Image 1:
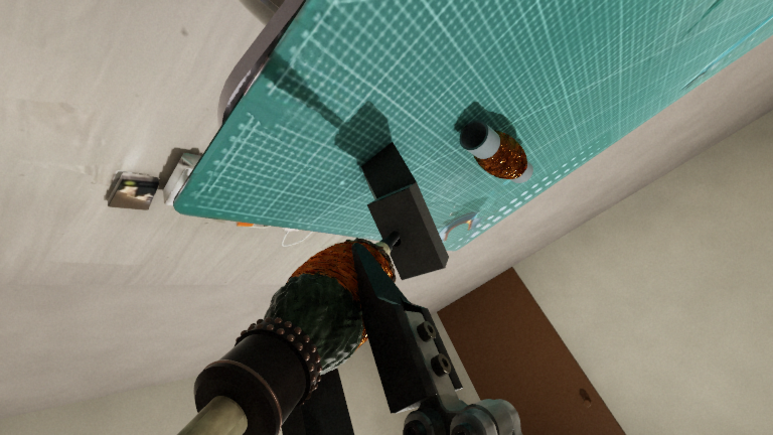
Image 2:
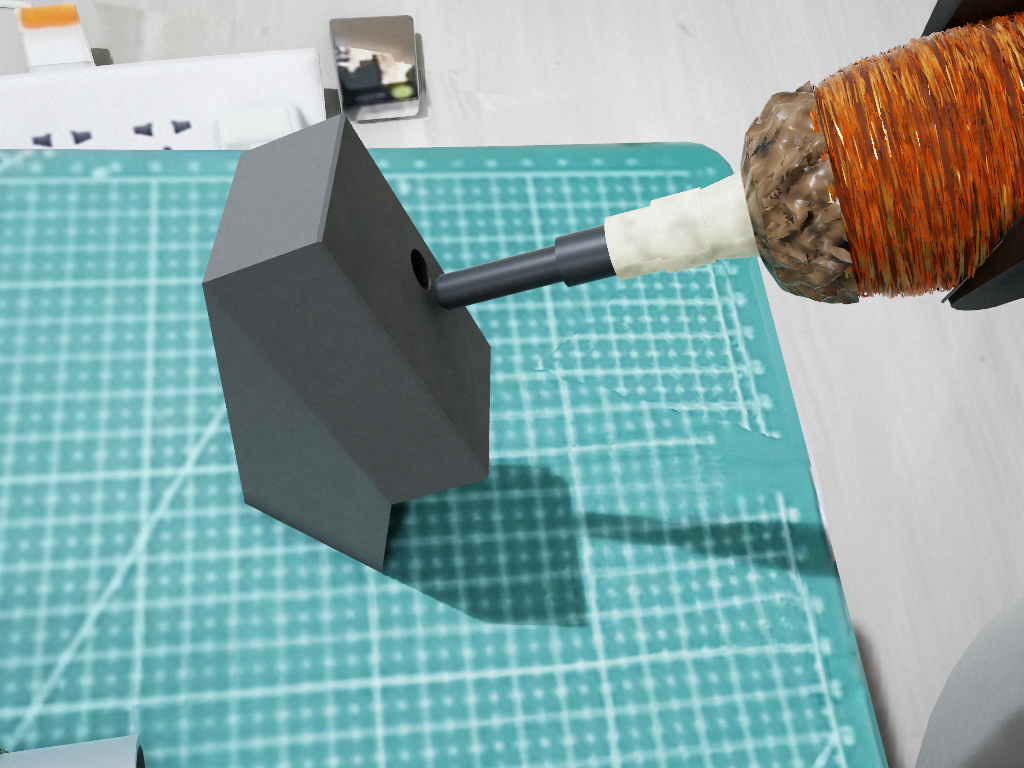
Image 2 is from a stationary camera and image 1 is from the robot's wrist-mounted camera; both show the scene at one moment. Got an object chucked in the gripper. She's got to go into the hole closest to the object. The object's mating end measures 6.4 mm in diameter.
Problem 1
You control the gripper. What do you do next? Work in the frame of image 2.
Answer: Tilt the object's back end 4° up in the image, pivoting on its leading end. Move the object 5.1 mm up in the image and 0.5 mm toward the camera. Then push it straight in.
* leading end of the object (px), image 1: (395,235)
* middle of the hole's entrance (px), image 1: (395,241)
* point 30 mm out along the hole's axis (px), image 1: (380,258)
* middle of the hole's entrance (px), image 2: (420,269)
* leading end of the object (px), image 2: (440,293)
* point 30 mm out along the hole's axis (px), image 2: (581,215)
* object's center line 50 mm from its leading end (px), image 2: (720,221)
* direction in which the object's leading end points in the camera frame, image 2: [-0.93, 0.21, 0.30]
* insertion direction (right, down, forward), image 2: [-0.92, 0.27, 0.29]
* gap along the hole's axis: 1.7 mm
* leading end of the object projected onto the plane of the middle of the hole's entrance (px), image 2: (431,296)
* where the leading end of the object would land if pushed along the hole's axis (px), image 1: (396,234)
